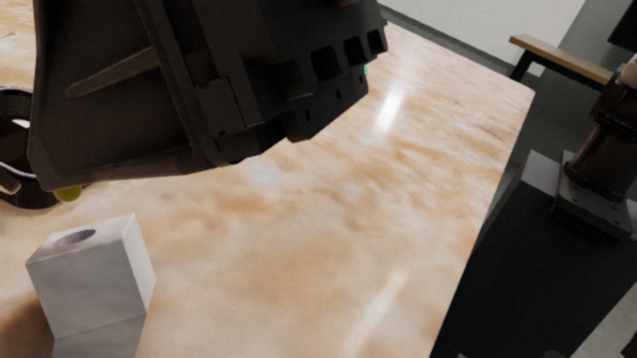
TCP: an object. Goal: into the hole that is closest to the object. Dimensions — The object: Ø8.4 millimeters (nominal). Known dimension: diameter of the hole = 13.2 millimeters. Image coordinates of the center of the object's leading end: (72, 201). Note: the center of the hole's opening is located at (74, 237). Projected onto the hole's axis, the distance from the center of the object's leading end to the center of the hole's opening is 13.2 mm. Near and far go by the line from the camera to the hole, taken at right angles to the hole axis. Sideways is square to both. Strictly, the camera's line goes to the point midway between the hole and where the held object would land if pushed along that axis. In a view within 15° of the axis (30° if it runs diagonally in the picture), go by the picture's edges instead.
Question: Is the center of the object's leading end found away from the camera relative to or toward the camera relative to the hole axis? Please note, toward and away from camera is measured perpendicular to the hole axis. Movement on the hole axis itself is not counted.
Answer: toward
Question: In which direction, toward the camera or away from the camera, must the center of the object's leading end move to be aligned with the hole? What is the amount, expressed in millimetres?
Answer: away, 7.0 mm
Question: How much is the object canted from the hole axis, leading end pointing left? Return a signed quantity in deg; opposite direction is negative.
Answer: -1
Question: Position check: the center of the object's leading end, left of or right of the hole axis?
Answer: right
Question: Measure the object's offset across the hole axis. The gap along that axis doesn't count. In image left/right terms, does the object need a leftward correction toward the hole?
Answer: Yes
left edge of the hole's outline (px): (52, 245)
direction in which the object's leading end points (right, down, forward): [0.21, 0.93, 0.29]
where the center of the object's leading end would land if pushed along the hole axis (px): (86, 239)
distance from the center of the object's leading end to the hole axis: 7.6 mm
